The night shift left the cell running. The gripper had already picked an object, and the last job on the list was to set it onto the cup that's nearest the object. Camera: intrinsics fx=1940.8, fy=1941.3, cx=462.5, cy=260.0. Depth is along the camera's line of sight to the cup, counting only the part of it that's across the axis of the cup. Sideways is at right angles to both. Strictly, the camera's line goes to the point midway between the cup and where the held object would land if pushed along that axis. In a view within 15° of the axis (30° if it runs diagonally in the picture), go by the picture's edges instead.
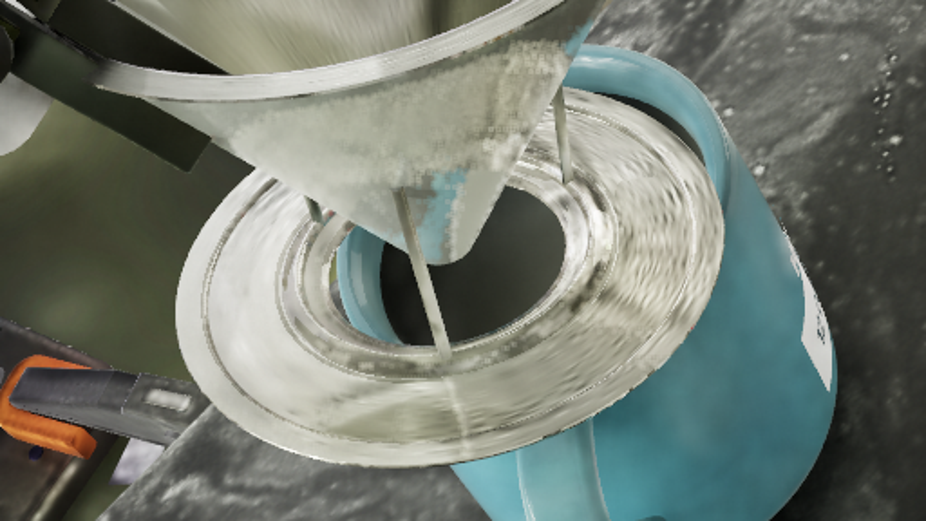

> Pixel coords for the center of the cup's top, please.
(525, 206)

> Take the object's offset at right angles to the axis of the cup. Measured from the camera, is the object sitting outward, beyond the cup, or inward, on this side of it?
Inward

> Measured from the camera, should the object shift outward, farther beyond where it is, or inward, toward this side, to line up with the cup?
Outward

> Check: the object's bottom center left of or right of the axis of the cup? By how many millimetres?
17.9 mm left

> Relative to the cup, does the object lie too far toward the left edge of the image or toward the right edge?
It lies too far toward the left edge.

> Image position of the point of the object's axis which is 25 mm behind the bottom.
(419, 156)

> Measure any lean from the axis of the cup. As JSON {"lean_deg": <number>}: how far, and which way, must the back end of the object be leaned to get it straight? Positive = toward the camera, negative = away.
{"lean_deg": 6}

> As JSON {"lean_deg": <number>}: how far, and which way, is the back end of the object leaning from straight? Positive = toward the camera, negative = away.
{"lean_deg": -6}

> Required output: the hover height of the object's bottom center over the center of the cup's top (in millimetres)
20.0

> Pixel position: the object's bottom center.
(447, 262)

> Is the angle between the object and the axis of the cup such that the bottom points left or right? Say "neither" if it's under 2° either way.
Left
